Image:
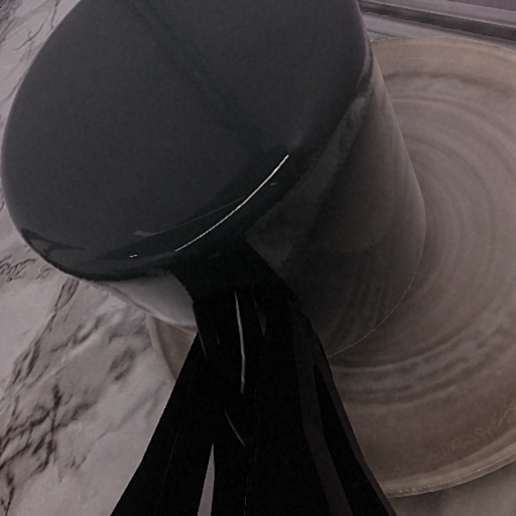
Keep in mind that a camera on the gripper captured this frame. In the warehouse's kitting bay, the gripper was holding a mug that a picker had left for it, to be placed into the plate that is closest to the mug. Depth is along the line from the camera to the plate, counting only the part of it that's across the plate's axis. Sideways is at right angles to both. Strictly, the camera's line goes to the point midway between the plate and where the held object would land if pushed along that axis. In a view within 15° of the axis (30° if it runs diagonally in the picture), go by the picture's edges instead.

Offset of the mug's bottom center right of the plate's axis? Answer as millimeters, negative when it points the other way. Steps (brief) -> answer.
Bottom at x=289, y=234, plate at x=345, y=225
Gap along the axis ≈ 11.2 mm
Pushed straight in, it lands at x=300, y=246
Its miss has a component of 49.1 px left
Scale that way ≈ 2.63 px/mm
Offset = 49.1 / 2.63 = 18.7 mm
Answer: -18.7
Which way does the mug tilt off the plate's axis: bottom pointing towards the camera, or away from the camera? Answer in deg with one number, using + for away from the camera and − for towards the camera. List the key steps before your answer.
If it were straight, the mug would be seen about 35° from end-on
It's seen about 31° from end-on
Its top leans 35 - 31 = 4° towards the camera, so its bottom points away from the camera
Answer: +4
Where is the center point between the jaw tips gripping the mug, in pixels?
x=254, y=326
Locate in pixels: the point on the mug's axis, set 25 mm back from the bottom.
x=263, y=204
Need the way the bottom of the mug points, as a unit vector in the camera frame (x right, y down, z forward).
[0.40, 0.34, 0.85]
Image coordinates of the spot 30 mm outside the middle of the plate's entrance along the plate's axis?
x=320, y=184
